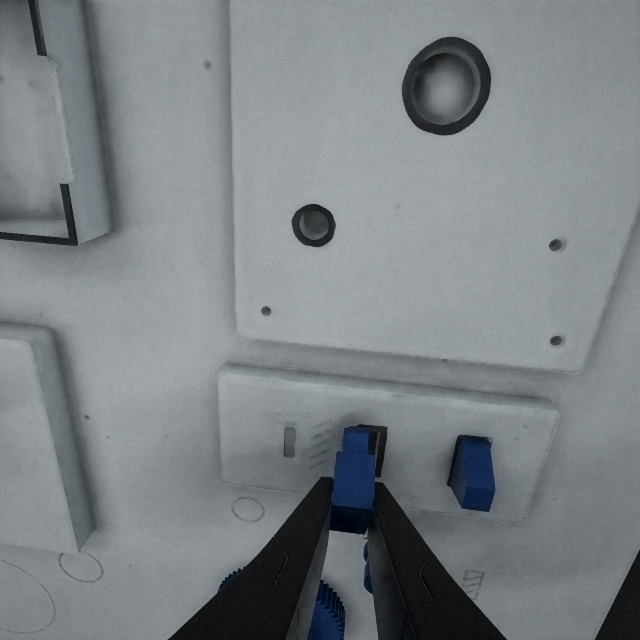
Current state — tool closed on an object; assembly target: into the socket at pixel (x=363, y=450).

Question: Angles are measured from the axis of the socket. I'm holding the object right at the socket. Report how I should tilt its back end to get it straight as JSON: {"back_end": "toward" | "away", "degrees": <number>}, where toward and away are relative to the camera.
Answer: {"back_end": "toward", "degrees": 22.7}
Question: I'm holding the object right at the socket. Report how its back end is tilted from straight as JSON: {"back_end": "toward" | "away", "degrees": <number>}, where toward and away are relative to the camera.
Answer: {"back_end": "away", "degrees": 22.7}
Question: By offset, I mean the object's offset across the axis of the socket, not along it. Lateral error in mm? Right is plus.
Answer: -4 mm
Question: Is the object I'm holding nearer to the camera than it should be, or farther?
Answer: It's nearer than it should be.
